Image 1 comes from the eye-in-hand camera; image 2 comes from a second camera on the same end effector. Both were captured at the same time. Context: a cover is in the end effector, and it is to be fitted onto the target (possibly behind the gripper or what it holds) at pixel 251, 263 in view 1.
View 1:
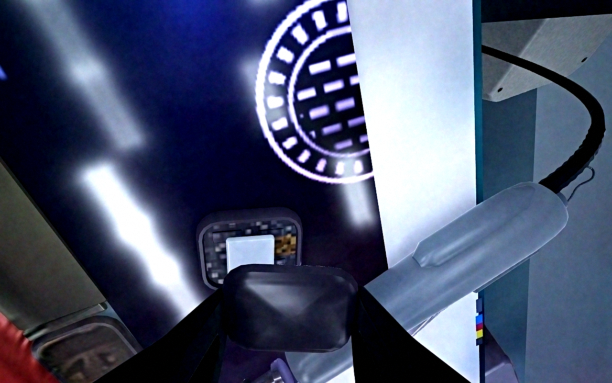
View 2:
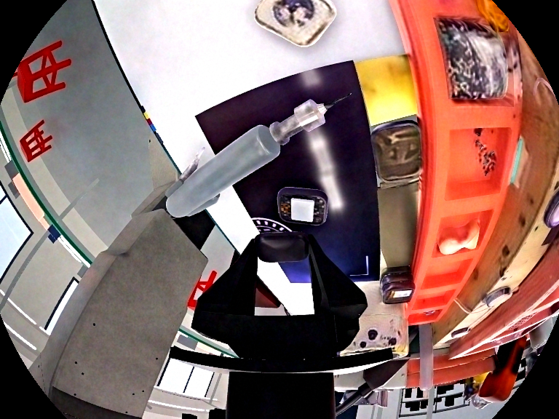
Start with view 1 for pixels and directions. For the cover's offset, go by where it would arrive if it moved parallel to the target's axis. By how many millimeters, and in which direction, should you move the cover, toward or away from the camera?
6 mm away from the camera

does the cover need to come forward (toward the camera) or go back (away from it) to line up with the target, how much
back, 6 mm

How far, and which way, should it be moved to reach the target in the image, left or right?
11 mm left

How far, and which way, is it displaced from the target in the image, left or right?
11 mm right

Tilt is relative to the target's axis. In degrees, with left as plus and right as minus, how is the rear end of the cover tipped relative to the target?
+13°

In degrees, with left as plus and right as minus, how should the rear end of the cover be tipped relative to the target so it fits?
-13°

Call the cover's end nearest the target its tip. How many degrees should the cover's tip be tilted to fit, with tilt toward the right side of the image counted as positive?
-13°
